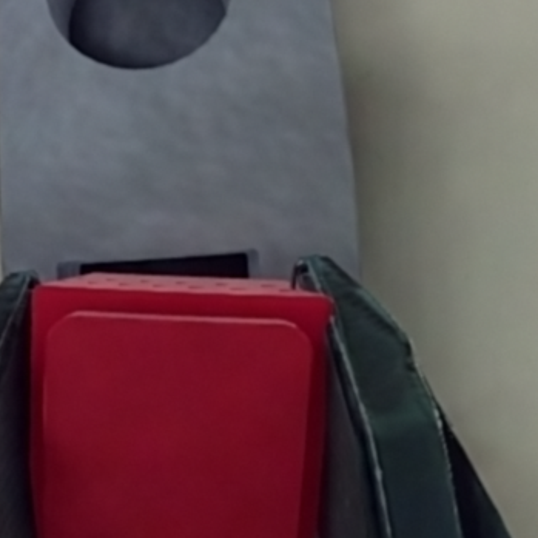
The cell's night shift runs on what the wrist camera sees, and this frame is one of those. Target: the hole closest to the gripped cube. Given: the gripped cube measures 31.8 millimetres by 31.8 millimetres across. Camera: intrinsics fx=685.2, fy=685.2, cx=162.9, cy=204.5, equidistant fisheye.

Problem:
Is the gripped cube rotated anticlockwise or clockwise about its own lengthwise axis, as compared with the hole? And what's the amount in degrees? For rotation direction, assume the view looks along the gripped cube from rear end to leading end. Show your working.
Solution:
Across its leading end, its midline runs from (87, 370) to (283, 378)
Matched to the hole, that would run from (87, 380) to (283, 368)
So it's rolled about 6° clockwise
Answer: Clockwise, 6°
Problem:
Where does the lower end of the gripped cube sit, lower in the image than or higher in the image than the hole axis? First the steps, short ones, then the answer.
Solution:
Leading end at (185, 375), hole at (162, 357)
Gap along the axis ≈ 2.5 mm
Pushed straight in, it lands at (185, 373)
Its miss has a component of 16.0 px toward the bottom of the picture
Scale that way ≈ 5.98 px/mm
Offset = 16.0 / 5.98 = 2.7 mm
Answer: Lower
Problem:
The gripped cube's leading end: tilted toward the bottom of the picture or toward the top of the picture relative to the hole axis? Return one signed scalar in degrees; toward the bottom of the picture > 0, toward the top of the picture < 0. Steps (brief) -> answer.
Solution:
Leading end at (185, 375)
30 mm back along its center line: (178, 421)
If it were straight, that would be at (181, 413)
The difference has a component of 7.6 px toward the bottom of the picture
At about 8.19 px/mm, that's 7.6 / 8.19 = 0.9 mm
Its rear end leans asin(0.9 / 30) = 2° that way, so its leading end points toward the top of the picture
Answer: -2
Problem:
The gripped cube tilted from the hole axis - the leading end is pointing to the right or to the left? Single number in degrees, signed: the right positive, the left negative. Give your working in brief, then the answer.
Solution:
Leading end at (185, 375)
30 mm back along its center line: (178, 421)
If it were straight, that would be at (181, 413)
The difference has a component of 2.7 px to the left
At about 8.52 px/mm, that's 2.7 / 8.52 = 0.3 mm
Its rear end leans asin(0.3 / 30) = 1° that way, so its leading end points to the right
Answer: 1
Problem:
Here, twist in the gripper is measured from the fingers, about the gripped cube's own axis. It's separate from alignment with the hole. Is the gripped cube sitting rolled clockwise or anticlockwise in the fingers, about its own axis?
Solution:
Clockwise
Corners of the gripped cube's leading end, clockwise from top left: (90, 272), (288, 280), (277, 471), (84, 462)
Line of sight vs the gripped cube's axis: 11°
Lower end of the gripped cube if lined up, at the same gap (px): (162, 359)
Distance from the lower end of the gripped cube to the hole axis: 4.5 mm
